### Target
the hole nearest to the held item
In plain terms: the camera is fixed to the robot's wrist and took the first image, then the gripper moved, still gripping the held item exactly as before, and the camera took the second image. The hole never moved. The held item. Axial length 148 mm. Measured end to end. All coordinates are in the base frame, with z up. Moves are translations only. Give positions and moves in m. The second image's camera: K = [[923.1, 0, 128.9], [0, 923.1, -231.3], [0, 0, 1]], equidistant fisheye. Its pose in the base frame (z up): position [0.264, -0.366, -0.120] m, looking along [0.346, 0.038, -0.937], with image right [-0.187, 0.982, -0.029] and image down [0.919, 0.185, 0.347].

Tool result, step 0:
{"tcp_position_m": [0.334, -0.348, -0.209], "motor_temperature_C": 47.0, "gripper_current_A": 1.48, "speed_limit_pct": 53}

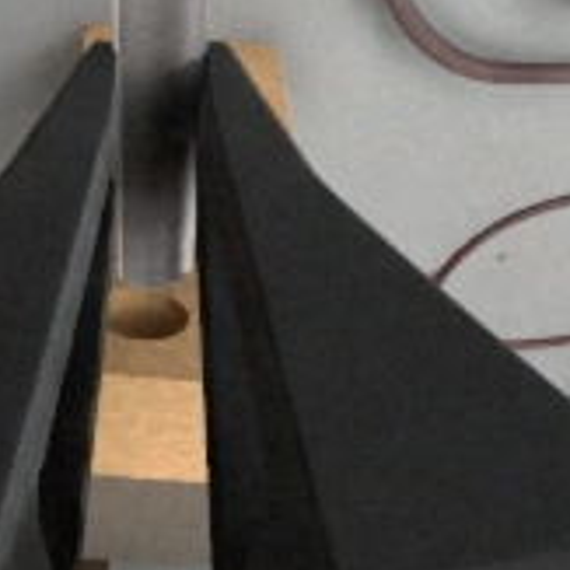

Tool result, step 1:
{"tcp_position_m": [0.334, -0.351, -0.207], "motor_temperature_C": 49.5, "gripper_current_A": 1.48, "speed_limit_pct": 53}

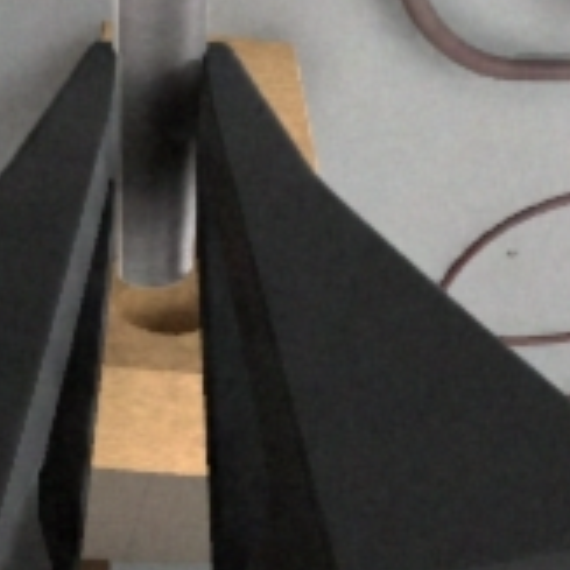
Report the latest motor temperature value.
49.5 C

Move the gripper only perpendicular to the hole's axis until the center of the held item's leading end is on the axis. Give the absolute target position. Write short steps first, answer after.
Now at [0.334, -0.351, -0.207]
Move by [0.000, 0.003, 0.001]
x: 0.334 + 0.000 = 0.334
y: -0.351 + 0.003 = -0.348
z: -0.207 + 0.001 = -0.206
Final answer: [0.334, -0.348, -0.206]

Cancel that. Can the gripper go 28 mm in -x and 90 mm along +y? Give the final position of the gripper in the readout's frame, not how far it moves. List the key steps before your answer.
Now at [0.334, -0.351, -0.207]
Move by [-0.028, 0.090, 0.000]
x: 0.334 - 0.028 = 0.306
y: -0.351 + 0.090 = -0.261
z: -0.207 + 0.000 = -0.207
Final answer: [0.306, -0.261, -0.207]
